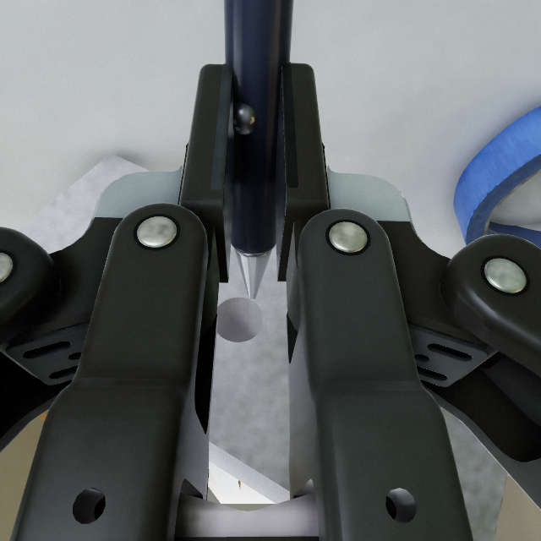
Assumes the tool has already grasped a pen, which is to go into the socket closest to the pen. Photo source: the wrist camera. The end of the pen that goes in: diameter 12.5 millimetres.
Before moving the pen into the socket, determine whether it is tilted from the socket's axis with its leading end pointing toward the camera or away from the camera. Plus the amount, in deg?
toward, 16°
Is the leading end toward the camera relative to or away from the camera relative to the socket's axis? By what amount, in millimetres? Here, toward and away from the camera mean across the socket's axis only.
toward, 9.3 mm
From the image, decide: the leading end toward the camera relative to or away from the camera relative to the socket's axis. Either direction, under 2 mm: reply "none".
toward
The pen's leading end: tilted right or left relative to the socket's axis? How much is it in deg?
left, 2°
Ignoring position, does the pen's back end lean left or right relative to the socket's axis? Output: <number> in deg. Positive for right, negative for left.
2
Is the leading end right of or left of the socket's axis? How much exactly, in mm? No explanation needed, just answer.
right, 4.6 mm
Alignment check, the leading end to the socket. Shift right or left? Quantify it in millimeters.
left, 4.6 mm
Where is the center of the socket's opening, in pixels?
(238, 319)
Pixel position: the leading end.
(252, 298)
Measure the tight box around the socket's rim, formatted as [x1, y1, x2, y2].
[212, 297, 263, 342]
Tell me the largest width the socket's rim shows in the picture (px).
51 px
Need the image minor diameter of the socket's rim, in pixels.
45 px
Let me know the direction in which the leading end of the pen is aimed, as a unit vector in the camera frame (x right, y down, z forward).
[-0.04, 0.77, 0.63]
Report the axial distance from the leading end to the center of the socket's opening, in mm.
29.9 mm
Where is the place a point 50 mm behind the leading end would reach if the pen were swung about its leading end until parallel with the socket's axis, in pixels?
(251, 161)
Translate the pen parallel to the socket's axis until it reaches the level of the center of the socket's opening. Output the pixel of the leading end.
(252, 342)
